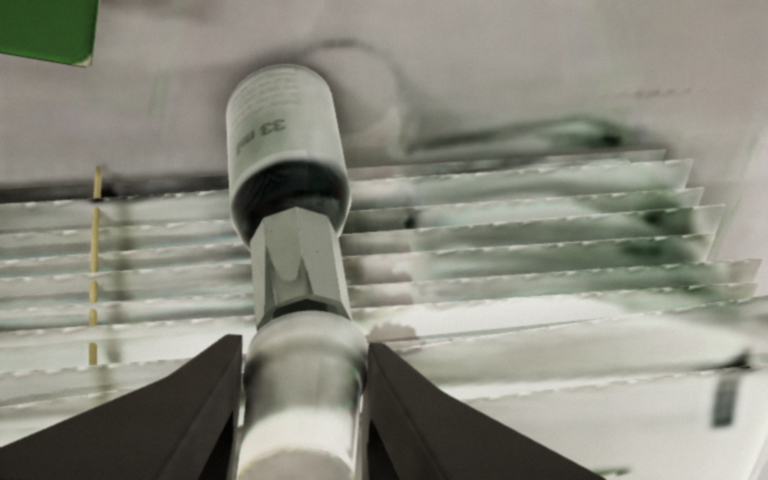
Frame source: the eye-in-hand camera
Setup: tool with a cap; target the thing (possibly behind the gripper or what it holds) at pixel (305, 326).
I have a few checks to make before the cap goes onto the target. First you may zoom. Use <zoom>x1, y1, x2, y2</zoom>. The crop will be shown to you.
<zoom>140, 210, 400, 470</zoom>
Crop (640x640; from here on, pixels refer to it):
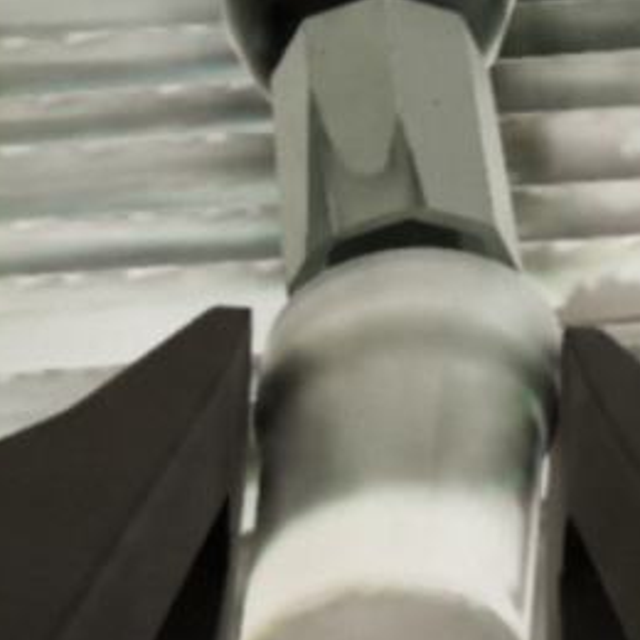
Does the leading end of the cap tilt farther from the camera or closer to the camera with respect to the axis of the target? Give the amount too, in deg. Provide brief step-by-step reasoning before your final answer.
Leading end at [413, 348]
20 mm back along its center line: [393, 559]
If it were straight, that would be at [443, 575]
The difference has a component of 19.5 px closer to the camera
At about 8.89 px/mm, that's 19.5 / 8.89 = 2.2 mm
Its back end leans asin(2.2 / 20) = 6° that way, so its leading end points farther from the camera
Answer: Farther, 6 degrees
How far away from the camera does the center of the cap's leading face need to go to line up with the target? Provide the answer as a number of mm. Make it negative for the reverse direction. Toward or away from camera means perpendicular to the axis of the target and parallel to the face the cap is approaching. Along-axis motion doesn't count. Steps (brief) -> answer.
Leading end at [413, 348], target at [406, 287]
Gap along the axis ≈ 3.6 mm
Pushed straight on, it lands at [408, 311]
Its miss has a component of 23.9 px farther from the camera
Scale that way ≈ 9.07 px/mm
Offset = 23.9 / 9.07 = 2.6 mm
Answer: -2.6
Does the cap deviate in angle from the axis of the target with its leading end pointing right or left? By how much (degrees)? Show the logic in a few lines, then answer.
Leading end at [413, 348]
20 mm back along its center line: [393, 559]
If it were straight, that would be at [443, 575]
The difference has a component of 47.7 px left
At about 15.18 px/mm, that's 47.7 / 15.18 = 3.1 mm
Its back end leans asin(3.1 / 20) = 9° that way, so its leading end points right
Answer: Right, 9 degrees
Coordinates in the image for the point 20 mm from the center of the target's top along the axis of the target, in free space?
[435, 508]
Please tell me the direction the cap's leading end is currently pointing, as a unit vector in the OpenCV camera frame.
[0.00, -0.60, 0.80]
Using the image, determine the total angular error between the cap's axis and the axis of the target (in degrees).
11 degrees
